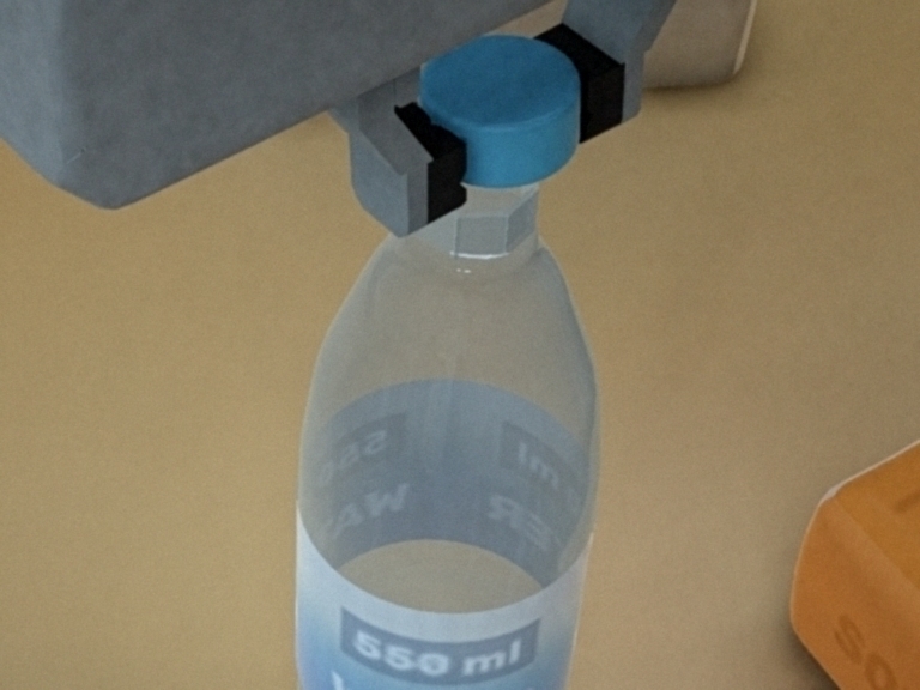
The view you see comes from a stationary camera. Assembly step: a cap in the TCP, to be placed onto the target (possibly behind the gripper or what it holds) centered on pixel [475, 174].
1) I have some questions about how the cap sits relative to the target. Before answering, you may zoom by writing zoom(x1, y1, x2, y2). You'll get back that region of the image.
zoom(380, 0, 690, 310)
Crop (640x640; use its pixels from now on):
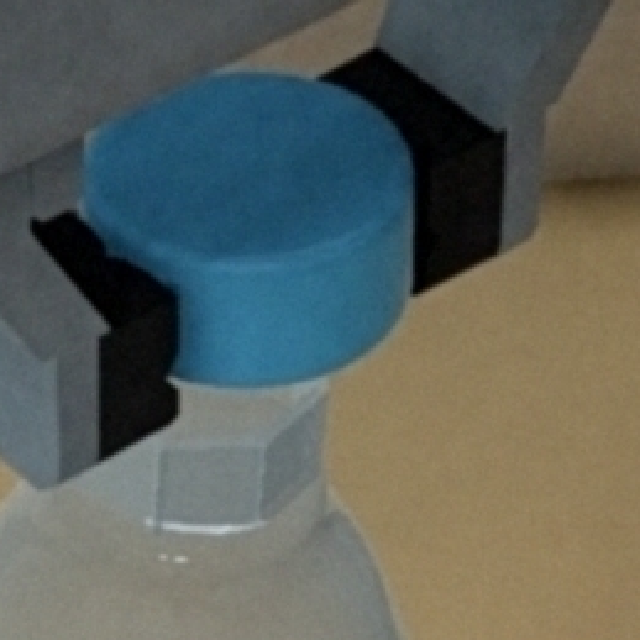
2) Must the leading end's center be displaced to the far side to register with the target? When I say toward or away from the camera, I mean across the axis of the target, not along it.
no
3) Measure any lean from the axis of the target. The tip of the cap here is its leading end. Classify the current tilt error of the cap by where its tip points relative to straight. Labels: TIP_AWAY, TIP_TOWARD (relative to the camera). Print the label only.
TIP_TOWARD
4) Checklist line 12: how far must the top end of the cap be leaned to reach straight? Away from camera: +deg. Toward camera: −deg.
-4°
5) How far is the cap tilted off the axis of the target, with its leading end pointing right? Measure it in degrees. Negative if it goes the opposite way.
5
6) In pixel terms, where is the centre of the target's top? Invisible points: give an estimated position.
[196, 359]
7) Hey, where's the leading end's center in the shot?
[247, 291]
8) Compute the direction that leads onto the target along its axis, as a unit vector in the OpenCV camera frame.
[-0.06, 0.68, 0.74]
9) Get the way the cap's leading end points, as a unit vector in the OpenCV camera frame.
[0.02, 0.73, 0.68]
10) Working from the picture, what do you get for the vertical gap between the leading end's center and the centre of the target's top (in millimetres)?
3.2 mm
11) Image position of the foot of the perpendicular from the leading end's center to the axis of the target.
[198, 334]
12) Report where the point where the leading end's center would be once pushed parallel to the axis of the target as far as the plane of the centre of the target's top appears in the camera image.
[245, 316]
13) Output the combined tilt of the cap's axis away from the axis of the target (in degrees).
7 degrees
